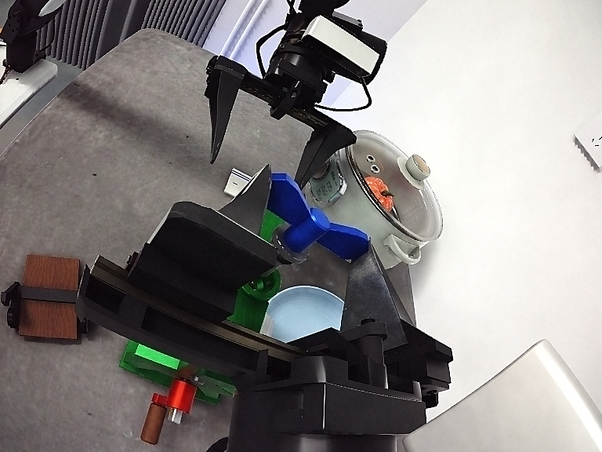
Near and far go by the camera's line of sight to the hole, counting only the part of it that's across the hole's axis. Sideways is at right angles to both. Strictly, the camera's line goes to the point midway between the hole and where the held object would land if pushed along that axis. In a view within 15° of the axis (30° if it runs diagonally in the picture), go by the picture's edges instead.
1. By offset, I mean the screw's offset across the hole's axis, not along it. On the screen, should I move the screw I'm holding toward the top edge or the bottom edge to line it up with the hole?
bottom
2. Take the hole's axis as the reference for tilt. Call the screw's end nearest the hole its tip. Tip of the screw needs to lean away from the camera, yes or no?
Yes
